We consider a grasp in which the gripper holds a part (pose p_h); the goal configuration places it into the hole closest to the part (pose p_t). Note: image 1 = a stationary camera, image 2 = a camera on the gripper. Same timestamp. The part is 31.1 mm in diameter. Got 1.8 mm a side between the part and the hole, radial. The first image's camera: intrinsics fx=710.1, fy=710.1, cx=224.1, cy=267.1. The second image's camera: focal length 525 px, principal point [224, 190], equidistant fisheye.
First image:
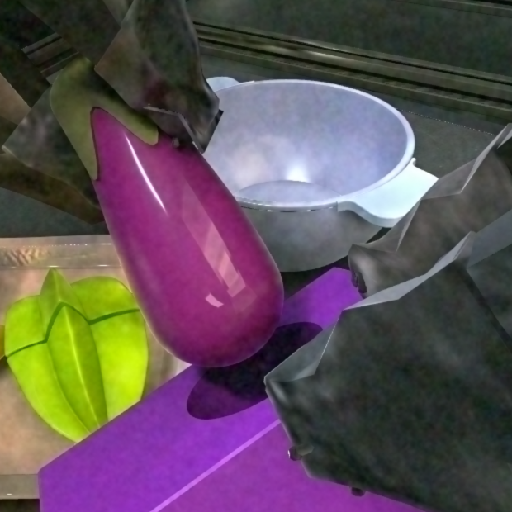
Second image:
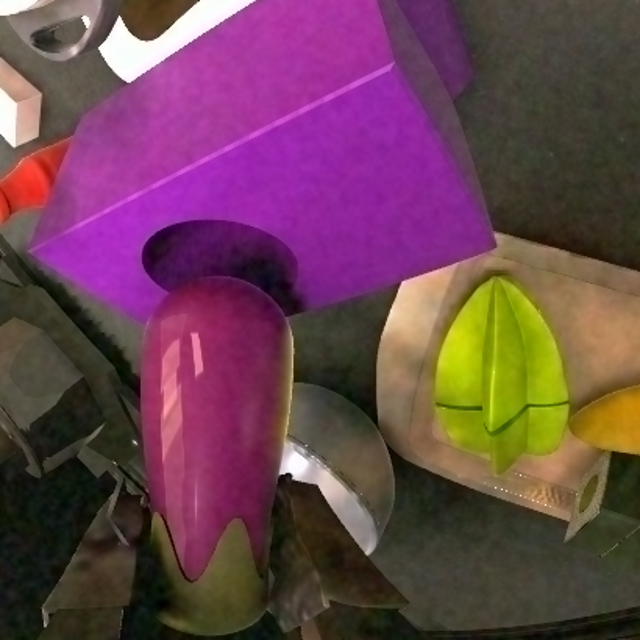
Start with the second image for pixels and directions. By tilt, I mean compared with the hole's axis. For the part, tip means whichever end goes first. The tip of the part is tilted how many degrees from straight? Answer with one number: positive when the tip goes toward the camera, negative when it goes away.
+12.1°
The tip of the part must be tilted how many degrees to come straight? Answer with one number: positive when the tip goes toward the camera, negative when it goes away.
-12.1°
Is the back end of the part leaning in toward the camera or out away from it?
away
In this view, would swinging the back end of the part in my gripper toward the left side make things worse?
No
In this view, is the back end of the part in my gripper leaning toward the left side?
No
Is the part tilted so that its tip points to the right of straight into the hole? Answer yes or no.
no
